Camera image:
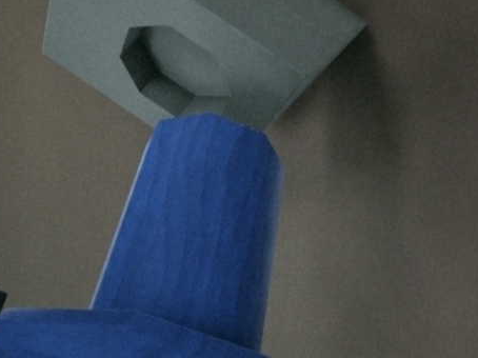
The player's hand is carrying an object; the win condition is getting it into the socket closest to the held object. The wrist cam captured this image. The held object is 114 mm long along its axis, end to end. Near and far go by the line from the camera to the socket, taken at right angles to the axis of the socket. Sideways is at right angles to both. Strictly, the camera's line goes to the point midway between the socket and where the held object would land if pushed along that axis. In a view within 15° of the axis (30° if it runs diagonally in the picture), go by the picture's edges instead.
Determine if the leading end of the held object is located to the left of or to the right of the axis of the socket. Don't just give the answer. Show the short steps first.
Leading end at (214, 157), socket at (173, 75)
Gap along the axis ≈ 18.4 mm
Pushed straight in, it lands at (244, 109)
Its miss has a component of 77.3 px to the right
Scale that way ≈ 3.53 px/mm
Offset = 77.3 / 3.53 = 21.9 mm
So: right
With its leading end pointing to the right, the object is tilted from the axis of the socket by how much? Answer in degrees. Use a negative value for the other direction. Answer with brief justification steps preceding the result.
Leading end at (214, 157)
30 mm back along its center line: (186, 269)
If it were straight, that would be at (152, 255)
The difference has a component of 35.1 px to the right
At about 4.53 px/mm, that's 35.1 / 4.53 = 7.7 mm
Its tail end leans asin(7.7 / 30) = 15° that way, so its leading end points to the left
So: -15
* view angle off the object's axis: 56°
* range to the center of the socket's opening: 16.2 cm
